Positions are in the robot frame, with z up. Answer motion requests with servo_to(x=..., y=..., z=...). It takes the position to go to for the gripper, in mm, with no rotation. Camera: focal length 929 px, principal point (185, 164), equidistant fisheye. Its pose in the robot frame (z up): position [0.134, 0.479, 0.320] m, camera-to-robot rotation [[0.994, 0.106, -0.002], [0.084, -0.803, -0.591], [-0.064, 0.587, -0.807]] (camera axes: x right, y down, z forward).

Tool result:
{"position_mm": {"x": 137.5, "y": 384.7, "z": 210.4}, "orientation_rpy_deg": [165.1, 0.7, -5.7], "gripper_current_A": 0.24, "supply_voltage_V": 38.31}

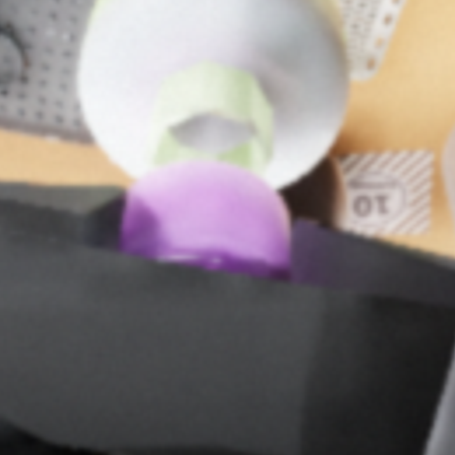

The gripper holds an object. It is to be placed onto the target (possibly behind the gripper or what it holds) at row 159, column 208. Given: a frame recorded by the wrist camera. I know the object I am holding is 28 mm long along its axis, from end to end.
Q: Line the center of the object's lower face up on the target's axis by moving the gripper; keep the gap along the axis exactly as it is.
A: servo_to(x=137.6, y=385.2, z=210.4)
